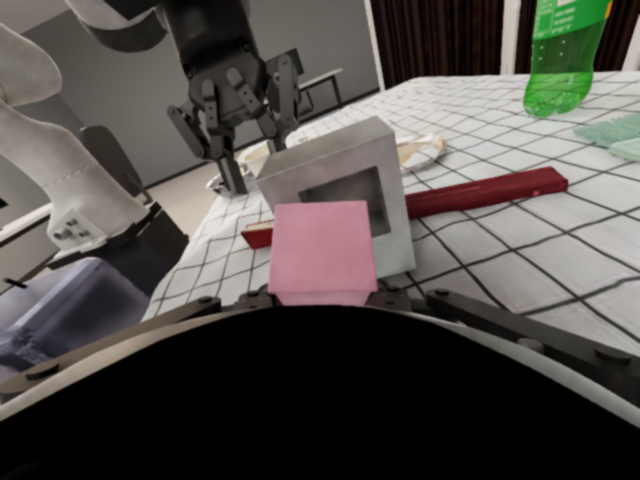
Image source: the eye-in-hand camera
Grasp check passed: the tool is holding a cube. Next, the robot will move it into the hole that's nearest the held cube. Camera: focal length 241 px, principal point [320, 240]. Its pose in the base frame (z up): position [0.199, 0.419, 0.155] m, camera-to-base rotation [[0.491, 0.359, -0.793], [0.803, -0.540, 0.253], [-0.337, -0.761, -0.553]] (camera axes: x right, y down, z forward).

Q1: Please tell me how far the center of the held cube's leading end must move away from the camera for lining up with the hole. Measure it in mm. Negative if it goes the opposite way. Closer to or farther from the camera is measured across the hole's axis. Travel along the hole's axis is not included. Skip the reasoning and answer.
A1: 2.6
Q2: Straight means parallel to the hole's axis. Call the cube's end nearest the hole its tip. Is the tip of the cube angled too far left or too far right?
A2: Too far right
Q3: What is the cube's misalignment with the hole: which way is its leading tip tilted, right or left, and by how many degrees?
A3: Right, 3 degrees
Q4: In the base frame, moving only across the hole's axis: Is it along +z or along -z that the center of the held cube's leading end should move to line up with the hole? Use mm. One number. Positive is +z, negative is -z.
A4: -6.2
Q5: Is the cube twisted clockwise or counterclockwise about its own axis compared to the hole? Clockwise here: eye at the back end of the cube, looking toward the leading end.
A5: clockwise
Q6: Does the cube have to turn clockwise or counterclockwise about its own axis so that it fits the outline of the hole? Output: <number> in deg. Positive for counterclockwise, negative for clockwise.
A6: 17
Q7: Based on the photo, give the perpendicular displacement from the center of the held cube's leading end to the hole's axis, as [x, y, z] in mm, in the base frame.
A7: [8.5, 14.1, -6.2]
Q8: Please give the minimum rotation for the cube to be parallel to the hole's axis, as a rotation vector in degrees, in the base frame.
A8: [-13, -21, 8]
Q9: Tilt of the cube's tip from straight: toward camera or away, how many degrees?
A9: Toward, 26°
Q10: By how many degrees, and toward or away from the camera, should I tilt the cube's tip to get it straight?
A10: 26 degrees, away from the camera.
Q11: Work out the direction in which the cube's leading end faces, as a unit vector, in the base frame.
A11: [-0.70, 0.58, 0.42]
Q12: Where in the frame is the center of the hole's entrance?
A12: [347, 213]
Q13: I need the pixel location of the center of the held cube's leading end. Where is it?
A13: [321, 225]
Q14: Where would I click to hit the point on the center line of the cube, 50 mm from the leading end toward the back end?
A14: [323, 303]
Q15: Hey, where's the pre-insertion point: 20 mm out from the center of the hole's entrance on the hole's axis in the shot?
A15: [350, 229]
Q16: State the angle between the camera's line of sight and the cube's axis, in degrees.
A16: 58°
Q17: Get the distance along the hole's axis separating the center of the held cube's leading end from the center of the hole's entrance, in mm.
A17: 15.2 mm
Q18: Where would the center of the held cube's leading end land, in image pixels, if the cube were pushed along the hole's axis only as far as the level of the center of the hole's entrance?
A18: [321, 213]
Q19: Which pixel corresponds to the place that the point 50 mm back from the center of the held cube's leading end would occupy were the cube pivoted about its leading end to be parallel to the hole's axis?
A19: [323, 281]
